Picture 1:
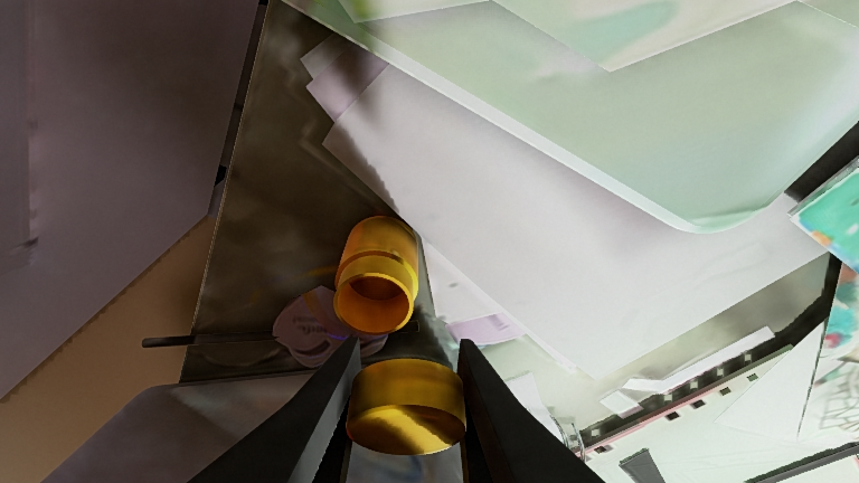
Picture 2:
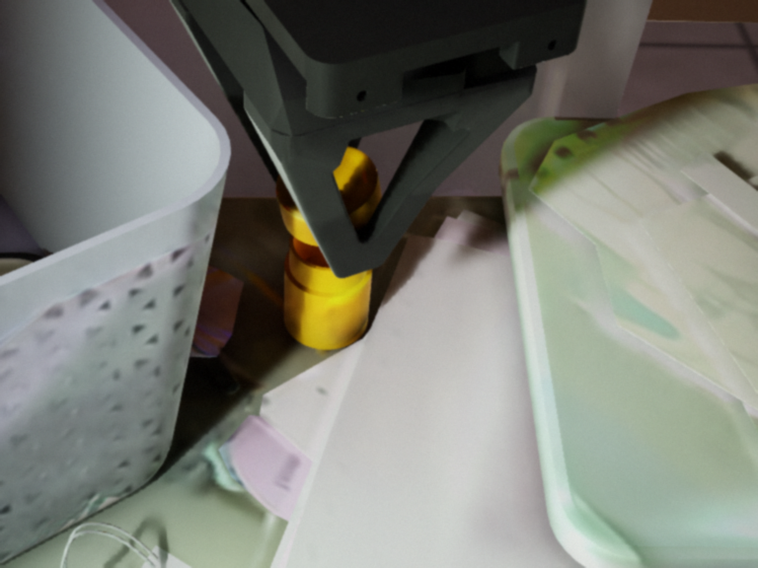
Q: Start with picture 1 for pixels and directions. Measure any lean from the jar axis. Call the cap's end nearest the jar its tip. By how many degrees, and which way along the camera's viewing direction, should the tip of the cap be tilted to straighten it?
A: 12° away from the camera
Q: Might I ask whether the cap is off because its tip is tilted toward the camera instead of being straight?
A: Yes
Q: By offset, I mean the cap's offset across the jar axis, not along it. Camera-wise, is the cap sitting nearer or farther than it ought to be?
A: farther
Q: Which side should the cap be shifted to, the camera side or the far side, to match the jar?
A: The camera side, 4.7 mm.
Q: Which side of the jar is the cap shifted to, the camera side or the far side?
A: The far side, 4.7 mm.
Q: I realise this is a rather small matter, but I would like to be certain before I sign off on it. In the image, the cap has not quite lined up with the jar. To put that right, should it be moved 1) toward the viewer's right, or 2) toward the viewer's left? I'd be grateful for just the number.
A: 2
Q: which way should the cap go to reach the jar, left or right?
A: left
